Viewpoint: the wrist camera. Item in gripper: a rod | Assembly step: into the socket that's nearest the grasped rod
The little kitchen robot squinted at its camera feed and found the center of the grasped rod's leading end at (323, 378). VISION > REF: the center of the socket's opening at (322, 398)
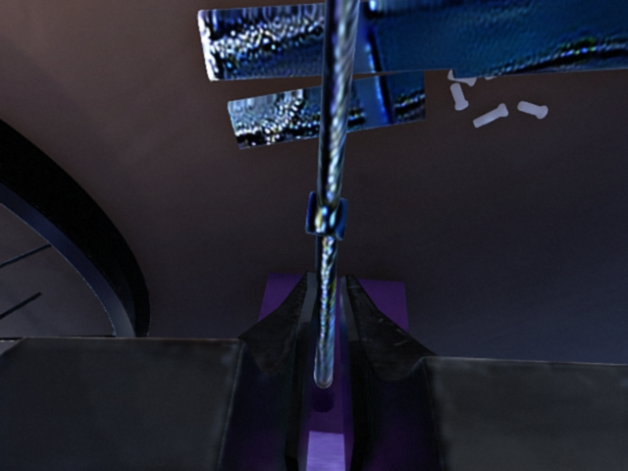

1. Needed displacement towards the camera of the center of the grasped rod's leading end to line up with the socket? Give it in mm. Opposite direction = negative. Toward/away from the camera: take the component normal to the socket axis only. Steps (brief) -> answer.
Leading end at (323, 378), socket at (322, 398)
Gap along the axis ≈ 5.5 mm
Pushed straight in, it lands at (323, 384)
Its miss has a component of 13.9 px further from the camera
Scale that way ≈ 2.2 px/mm
Offset = 13.9 / 2.2 = 6.3 mm
So: 6.3

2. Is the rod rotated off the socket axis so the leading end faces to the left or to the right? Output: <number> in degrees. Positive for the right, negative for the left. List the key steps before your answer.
Leading end at (323, 378)
50 mm back along its center line: (328, 307)
If it were straight, that would be at (327, 307)
The difference has a component of 1.2 px to the right
At about 2.87 px/mm, that's 1.2 / 2.87 = 0.4 mm
Its tail end leans asin(0.4 / 50) = 0° that way
So: 0

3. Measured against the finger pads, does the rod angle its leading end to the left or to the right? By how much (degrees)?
Left, 1°

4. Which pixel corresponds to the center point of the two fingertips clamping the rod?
(328, 270)

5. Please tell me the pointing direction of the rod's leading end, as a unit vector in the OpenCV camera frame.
[-0.02, 0.73, 0.69]

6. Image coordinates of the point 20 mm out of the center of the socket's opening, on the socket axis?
(323, 375)

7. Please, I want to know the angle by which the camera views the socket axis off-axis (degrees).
26°

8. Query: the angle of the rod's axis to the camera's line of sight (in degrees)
28°

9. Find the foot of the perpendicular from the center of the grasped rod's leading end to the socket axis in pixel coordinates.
(322, 392)
